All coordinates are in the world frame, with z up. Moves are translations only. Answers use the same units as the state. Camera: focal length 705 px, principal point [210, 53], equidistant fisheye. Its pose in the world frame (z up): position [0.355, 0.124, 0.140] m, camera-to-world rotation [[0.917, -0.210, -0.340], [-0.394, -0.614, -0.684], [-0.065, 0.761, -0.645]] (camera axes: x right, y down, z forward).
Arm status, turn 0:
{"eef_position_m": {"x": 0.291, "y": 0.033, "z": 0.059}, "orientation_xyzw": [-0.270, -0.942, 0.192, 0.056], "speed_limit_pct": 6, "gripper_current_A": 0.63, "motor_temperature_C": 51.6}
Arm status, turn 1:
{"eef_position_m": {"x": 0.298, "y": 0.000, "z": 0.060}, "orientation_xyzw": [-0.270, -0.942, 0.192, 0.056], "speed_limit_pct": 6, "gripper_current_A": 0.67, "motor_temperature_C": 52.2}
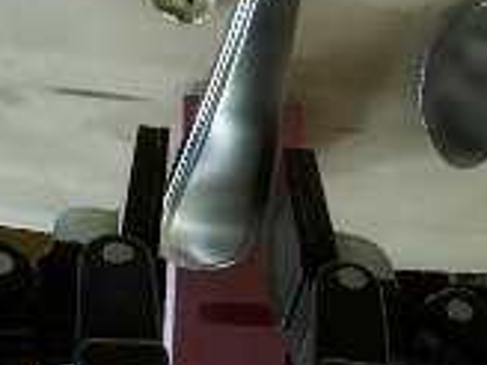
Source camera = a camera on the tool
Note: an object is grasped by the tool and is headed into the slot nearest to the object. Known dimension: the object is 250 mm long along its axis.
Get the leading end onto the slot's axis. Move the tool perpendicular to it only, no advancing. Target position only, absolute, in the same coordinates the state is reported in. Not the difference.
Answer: {"x": 0.311, "y": -0.008, "z": 0.064}
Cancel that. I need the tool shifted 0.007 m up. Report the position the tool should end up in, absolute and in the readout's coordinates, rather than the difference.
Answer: {"x": 0.298, "y": 0.000, "z": 0.067}
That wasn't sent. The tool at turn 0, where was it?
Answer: {"x": 0.291, "y": 0.033, "z": 0.059}
